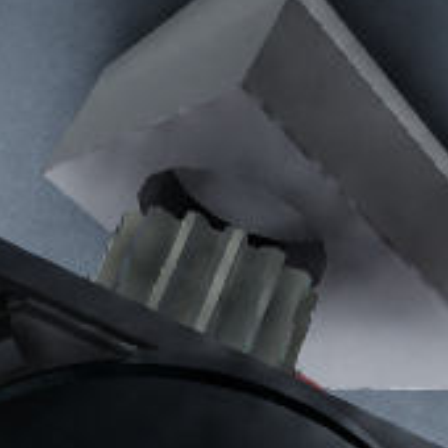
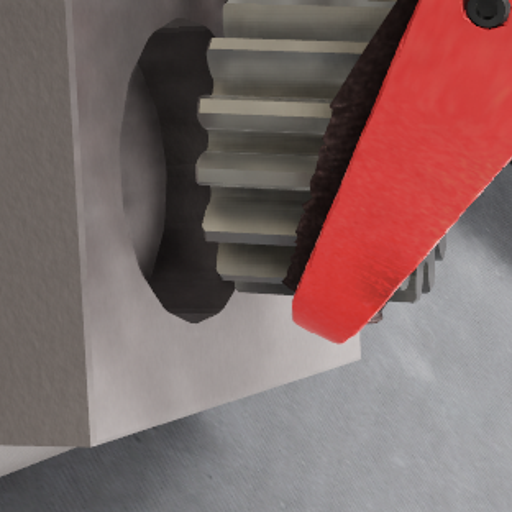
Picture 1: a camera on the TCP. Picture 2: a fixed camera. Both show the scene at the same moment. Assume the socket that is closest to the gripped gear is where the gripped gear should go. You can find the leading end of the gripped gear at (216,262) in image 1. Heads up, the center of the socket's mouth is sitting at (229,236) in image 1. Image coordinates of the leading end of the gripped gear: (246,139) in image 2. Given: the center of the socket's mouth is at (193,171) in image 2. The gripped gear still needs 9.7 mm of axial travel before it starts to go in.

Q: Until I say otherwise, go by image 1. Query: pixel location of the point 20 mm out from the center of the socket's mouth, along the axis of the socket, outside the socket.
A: (191,314)
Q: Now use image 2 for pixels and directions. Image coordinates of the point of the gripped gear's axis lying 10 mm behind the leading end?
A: (315,142)
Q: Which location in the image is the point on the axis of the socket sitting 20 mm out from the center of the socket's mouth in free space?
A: (323,167)
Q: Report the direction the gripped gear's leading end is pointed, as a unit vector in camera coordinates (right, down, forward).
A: [-0.98, -0.06, 0.21]
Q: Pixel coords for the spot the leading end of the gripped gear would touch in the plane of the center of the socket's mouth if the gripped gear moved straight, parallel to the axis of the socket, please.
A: (183,142)
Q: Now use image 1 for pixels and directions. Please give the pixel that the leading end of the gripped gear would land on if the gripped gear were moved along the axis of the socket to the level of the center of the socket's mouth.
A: (234,225)
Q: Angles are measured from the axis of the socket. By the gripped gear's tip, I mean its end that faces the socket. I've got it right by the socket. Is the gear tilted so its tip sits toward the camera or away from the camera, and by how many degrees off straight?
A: Tip toward the camera, 7°
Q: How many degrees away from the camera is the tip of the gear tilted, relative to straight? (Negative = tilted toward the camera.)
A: -7°
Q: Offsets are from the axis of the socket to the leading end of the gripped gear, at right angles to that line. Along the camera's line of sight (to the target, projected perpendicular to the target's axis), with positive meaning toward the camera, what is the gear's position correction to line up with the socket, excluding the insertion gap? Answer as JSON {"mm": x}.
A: {"mm": -5}
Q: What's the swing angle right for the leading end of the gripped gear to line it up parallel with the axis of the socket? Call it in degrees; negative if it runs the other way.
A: 3
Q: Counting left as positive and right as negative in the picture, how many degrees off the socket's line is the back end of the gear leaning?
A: -3°
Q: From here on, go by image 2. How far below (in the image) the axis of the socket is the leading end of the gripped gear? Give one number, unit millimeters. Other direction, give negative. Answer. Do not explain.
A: -4
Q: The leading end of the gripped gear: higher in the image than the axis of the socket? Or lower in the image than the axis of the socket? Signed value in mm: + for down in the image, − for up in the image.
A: -4
